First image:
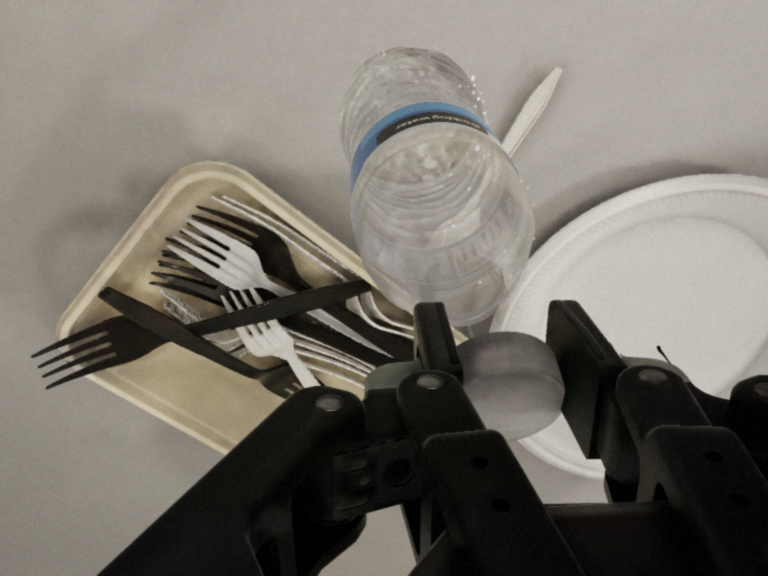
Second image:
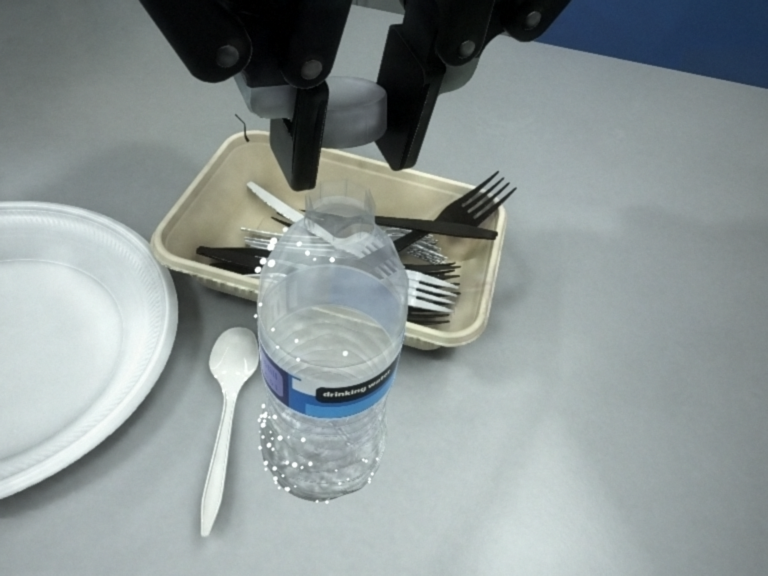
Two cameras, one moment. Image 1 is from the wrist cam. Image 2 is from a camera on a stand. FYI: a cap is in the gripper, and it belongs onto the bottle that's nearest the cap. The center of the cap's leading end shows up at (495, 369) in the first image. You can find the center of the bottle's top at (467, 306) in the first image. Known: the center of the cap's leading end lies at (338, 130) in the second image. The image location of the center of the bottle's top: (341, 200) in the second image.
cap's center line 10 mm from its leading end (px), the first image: (502, 403)
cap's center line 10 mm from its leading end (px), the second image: (336, 97)
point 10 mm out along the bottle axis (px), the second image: (343, 177)
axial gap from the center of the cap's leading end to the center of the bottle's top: 2.8 cm
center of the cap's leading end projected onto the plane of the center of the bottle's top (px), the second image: (333, 200)
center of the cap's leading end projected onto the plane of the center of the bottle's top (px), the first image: (475, 309)

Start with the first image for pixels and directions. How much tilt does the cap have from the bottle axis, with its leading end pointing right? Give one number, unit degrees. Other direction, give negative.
4

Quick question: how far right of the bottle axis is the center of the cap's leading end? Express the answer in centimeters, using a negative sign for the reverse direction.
0.2

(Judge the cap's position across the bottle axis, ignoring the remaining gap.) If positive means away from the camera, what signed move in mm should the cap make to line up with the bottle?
-2 mm

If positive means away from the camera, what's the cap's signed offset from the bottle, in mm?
+2 mm

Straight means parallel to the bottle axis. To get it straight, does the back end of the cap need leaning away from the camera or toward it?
Toward the camera

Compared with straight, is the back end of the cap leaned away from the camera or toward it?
Away from the camera

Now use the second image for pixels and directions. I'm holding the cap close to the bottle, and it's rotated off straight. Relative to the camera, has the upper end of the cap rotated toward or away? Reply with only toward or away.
away

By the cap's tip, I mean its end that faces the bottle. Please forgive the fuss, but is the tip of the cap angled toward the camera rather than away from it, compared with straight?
Yes
